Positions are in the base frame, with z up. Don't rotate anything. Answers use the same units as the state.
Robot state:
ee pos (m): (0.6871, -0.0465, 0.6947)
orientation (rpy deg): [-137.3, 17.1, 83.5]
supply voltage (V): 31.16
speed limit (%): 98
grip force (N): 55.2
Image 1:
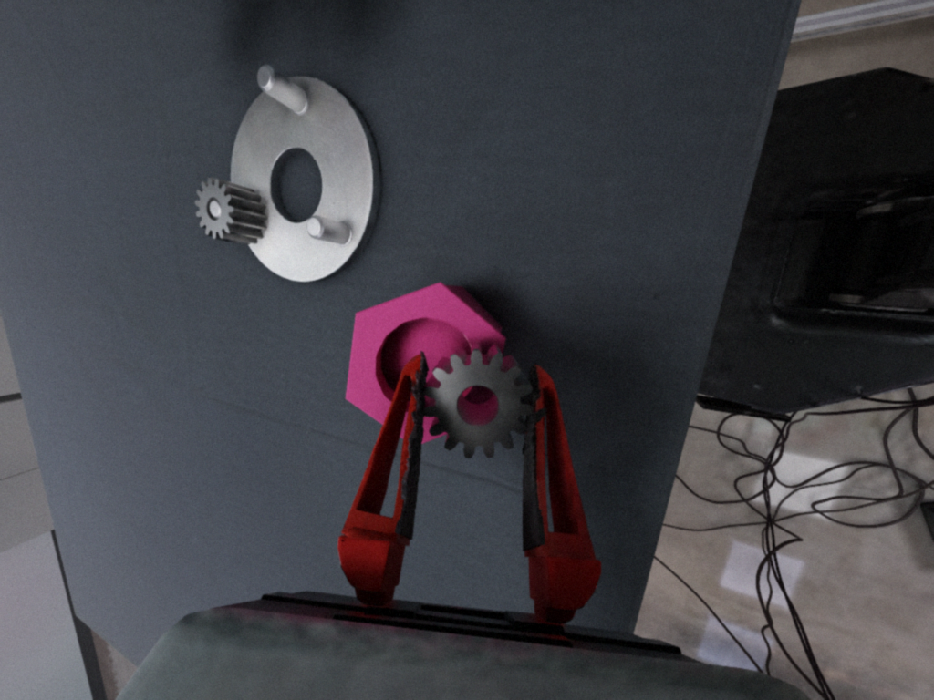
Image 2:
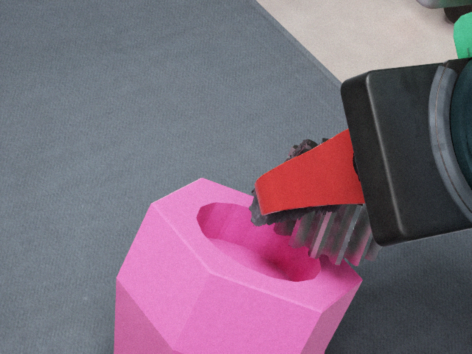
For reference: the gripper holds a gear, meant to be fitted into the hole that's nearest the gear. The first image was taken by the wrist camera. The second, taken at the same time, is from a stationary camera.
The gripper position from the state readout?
(0.6871, -0.0465, 0.6947)
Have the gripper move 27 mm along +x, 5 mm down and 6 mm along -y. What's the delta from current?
(0.0270, -0.0060, -0.0050)
